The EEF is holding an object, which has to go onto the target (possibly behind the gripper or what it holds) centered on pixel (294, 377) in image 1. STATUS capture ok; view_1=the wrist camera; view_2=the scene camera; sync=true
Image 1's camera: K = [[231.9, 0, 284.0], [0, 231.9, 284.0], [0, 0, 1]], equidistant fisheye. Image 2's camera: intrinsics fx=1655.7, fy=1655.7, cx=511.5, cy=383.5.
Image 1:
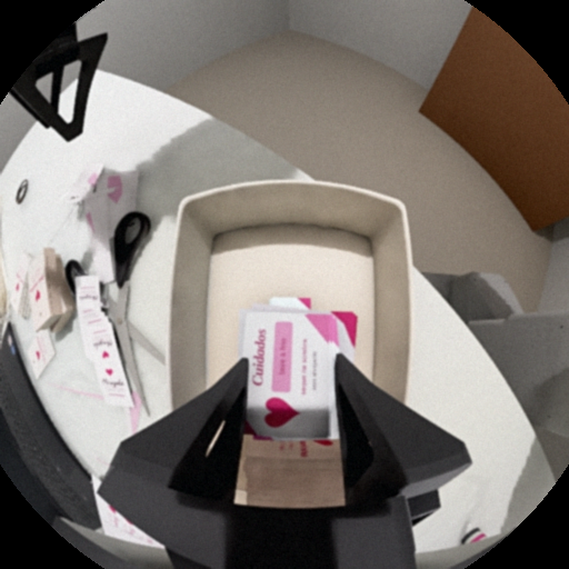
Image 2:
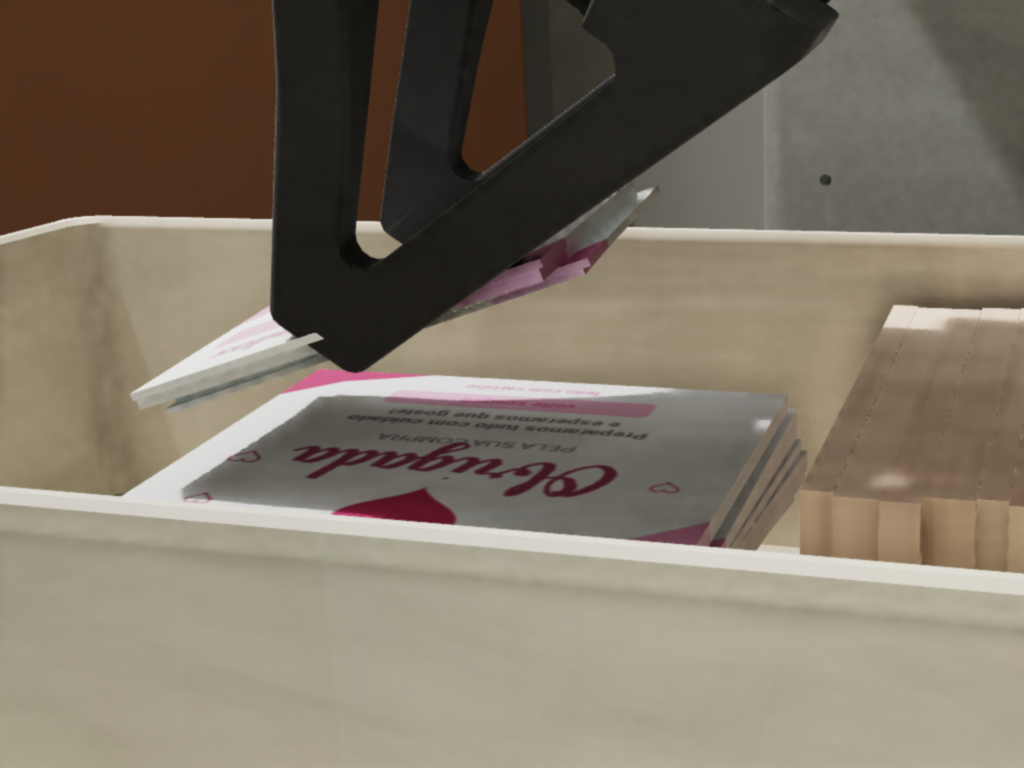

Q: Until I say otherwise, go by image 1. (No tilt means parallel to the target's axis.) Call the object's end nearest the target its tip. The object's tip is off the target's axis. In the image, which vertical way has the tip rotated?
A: Down

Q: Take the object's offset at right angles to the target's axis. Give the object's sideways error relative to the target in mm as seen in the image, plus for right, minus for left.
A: +1.0 mm

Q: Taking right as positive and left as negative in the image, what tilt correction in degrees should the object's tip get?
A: -1.5°

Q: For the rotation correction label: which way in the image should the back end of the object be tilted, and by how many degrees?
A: Right, 1.5°

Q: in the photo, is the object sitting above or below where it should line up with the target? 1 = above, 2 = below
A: 1
